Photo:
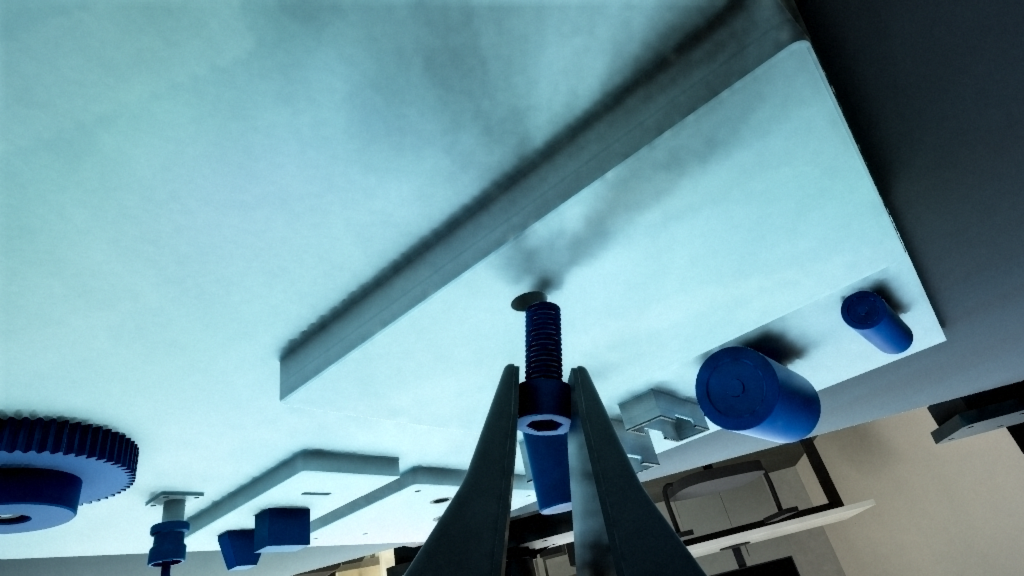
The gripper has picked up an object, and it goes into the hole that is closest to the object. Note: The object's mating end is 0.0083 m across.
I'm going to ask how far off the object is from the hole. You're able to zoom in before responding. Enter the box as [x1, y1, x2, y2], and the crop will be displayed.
[460, 240, 670, 450]
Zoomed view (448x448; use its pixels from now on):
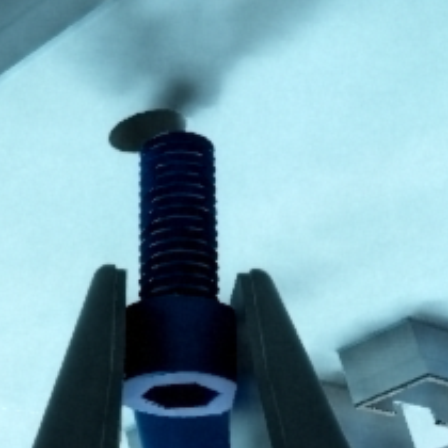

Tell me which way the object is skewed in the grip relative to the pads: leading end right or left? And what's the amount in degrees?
1° left

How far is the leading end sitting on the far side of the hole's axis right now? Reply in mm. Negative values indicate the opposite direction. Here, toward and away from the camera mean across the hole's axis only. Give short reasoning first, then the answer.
Leading end at (177, 148), hole at (148, 132)
Gap along the axis ≈ 4.2 mm
Pushed straight in, it lands at (168, 116)
Its miss has a component of 10.1 px closer to the camera
Scale that way ≈ 4.36 px/mm
Offset = 10.1 / 4.36 = 2.3 mm
Answer: -2.3

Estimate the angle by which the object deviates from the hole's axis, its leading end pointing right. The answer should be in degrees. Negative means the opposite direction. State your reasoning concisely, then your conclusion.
Leading end at (177, 148)
20 mm back along its center line: (177, 316)
If it were straight, that would be at (222, 315)
The difference has a component of 43.4 px left
At about 9.83 px/mm, that's 43.4 / 9.83 = 4.4 mm
Its rear end leans asin(4.4 / 20) = 13° that way, so its leading end points right
Answer: 13

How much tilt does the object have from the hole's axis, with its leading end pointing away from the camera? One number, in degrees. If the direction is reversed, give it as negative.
4

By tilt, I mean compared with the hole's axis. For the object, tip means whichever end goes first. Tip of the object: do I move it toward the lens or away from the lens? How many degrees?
Toward the lens, 4°

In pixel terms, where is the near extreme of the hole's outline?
(142, 112)

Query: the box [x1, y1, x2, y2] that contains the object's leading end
[139, 128, 215, 167]

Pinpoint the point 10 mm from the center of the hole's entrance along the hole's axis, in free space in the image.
(168, 209)

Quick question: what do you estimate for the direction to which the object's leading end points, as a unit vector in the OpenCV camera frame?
[0.03, -0.83, 0.55]

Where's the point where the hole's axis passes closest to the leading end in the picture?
(156, 164)
